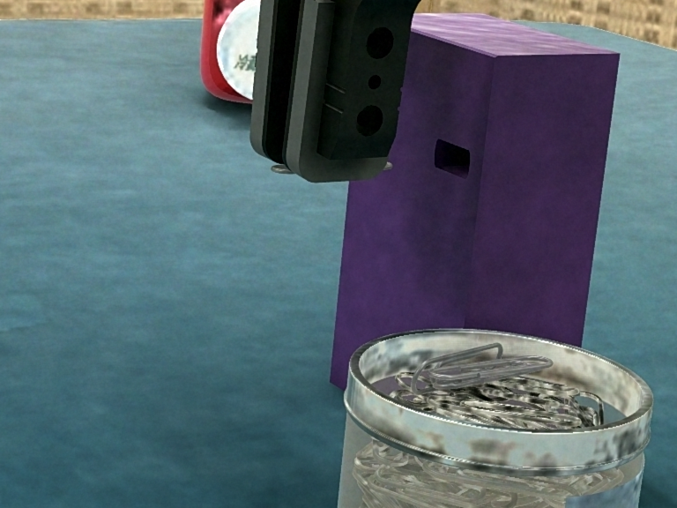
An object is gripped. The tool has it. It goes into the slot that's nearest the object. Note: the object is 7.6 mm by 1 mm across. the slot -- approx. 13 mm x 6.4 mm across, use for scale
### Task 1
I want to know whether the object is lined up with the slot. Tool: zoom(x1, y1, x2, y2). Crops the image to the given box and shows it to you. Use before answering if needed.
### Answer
zoom(340, 80, 490, 230)
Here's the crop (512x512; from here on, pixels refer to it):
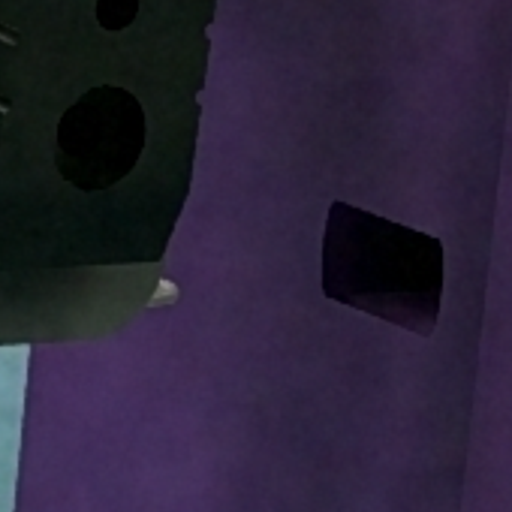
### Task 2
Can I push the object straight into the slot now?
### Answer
Not yet. Turn the object 3.5 deg clockwise, as seen from its tail end. Then slide it straight in.
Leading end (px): (168, 287)
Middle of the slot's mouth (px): (381, 268)
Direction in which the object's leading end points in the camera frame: [0.84, -0.07, 0.54]
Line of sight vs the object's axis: 55.8 deg
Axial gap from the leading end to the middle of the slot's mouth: 16 mm
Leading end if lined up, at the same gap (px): (174, 279)
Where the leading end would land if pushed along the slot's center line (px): (375, 276)
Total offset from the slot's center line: 1 mm
